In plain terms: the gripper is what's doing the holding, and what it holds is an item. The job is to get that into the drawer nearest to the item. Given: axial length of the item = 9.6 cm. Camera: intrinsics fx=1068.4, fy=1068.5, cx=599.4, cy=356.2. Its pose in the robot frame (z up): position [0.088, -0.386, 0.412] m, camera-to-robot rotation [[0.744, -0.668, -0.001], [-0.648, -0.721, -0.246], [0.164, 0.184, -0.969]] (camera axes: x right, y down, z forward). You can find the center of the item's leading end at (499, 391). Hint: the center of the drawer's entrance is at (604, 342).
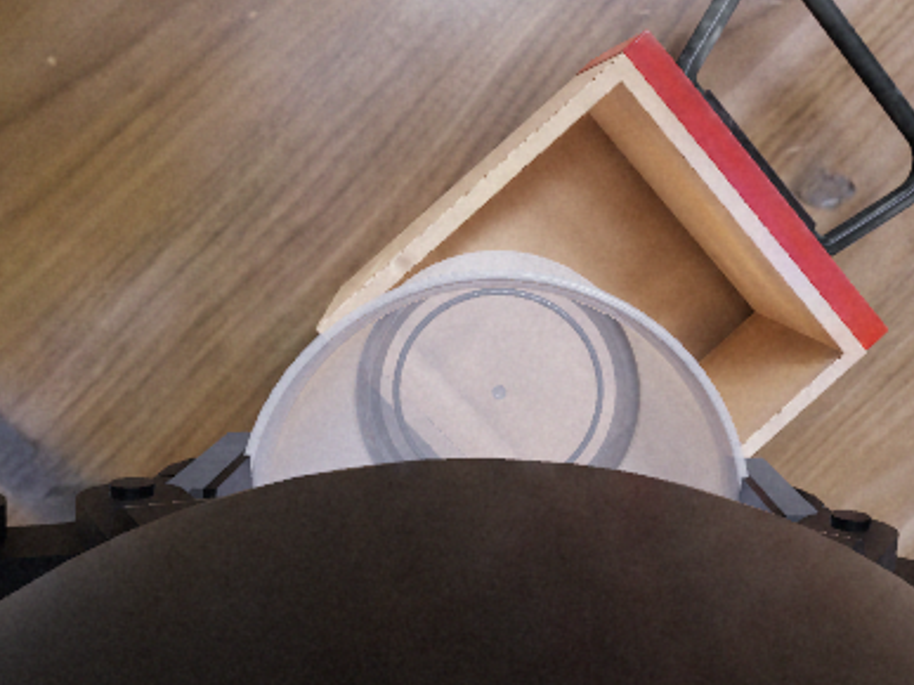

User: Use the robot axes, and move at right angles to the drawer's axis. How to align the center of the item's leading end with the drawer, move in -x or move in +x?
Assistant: +x

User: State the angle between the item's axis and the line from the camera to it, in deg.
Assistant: 12

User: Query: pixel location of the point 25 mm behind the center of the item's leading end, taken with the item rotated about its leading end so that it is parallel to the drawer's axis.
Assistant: (507, 417)

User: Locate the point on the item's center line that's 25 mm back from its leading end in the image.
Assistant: (499, 415)

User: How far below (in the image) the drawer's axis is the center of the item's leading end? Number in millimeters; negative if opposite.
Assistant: 3

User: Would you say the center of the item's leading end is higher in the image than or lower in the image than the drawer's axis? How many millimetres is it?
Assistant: 3 mm lower

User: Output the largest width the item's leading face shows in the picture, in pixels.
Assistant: 256

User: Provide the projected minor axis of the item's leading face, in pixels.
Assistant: 248

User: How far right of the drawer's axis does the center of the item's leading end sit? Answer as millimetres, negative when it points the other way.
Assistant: -33

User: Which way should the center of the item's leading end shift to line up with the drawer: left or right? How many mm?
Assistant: 33 mm right

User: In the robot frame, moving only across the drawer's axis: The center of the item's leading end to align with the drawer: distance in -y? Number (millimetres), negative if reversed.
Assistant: 20

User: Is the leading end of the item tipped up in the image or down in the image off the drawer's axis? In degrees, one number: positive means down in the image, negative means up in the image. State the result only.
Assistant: 1

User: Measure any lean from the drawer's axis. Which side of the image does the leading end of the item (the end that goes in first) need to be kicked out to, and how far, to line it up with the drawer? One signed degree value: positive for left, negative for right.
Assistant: 4°

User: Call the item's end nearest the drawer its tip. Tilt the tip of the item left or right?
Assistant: Left

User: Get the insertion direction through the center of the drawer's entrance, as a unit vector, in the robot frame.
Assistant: [0.00, 0.00, -1.00]

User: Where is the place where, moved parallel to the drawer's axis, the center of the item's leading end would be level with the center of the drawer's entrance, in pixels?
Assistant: (486, 354)

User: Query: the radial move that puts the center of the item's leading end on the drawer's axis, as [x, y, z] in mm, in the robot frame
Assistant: [26.8, -19.9, 0.0]

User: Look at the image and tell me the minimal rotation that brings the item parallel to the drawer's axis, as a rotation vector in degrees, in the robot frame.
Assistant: [3, 3, 0]
